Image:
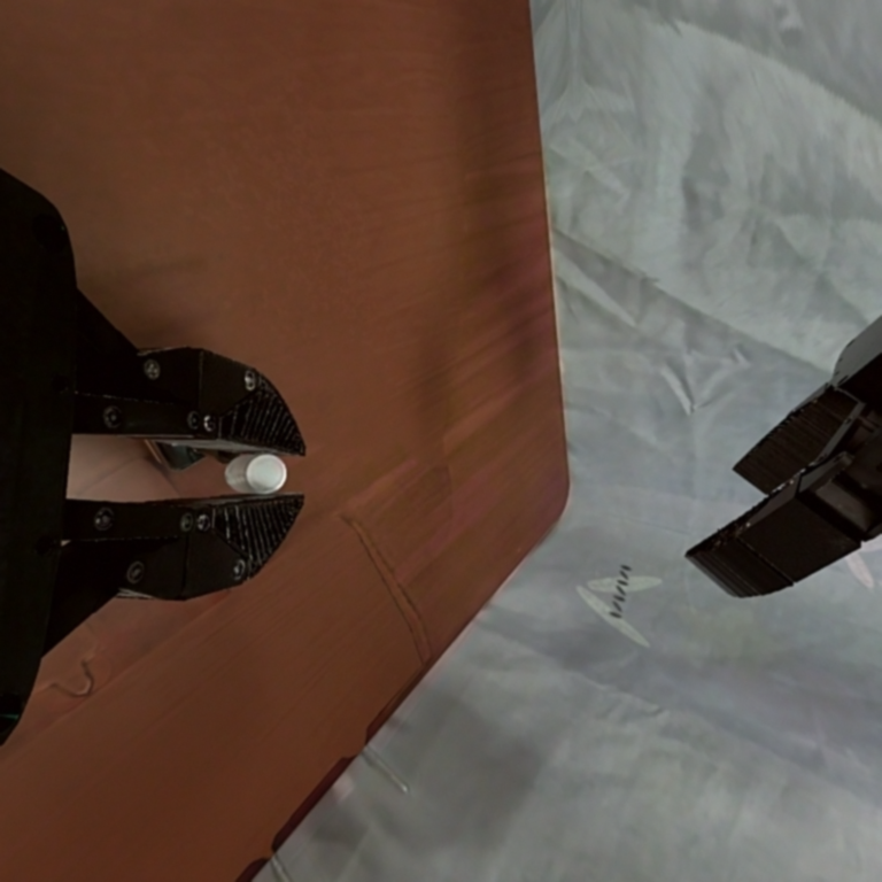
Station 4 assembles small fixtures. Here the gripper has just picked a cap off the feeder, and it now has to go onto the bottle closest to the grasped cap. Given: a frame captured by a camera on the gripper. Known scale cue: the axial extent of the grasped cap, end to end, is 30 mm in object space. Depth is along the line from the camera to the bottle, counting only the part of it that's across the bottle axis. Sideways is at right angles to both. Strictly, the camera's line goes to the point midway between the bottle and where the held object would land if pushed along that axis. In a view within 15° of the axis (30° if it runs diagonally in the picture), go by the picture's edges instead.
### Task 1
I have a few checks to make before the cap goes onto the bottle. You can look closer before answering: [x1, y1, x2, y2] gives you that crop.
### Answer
[200, 410, 330, 540]
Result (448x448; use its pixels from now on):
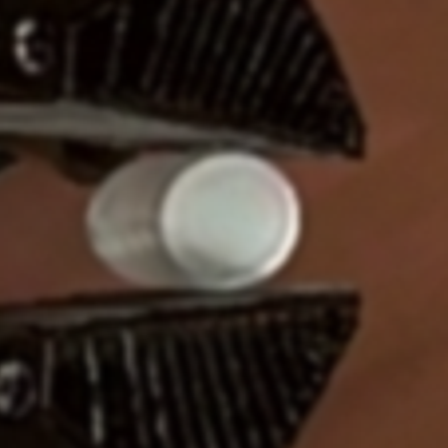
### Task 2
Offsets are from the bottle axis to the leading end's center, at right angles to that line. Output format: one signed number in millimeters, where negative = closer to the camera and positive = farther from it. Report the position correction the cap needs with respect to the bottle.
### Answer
-4
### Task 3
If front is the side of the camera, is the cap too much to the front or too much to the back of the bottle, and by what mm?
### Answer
Too much to the back, 4 mm.
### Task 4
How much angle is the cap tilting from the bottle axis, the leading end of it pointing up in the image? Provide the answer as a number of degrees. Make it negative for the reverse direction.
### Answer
-7.3
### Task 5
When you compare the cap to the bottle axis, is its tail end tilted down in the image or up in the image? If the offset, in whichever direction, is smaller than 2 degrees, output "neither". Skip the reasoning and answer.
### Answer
Up
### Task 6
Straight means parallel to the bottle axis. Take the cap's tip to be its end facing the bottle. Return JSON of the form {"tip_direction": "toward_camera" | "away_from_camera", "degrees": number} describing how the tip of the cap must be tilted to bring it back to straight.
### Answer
{"tip_direction": "toward_camera", "degrees": 16.3}
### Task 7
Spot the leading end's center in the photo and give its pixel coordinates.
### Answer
(157, 220)
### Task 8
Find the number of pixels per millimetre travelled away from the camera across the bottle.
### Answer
7.3
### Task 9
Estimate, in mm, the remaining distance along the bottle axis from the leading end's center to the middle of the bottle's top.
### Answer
16 mm
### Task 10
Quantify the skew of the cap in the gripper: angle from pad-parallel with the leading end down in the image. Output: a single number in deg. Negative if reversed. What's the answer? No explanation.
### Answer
0.1
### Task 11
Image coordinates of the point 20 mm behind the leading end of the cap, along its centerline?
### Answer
(203, 220)
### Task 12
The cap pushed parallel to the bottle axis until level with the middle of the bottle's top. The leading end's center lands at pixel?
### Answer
(102, 193)
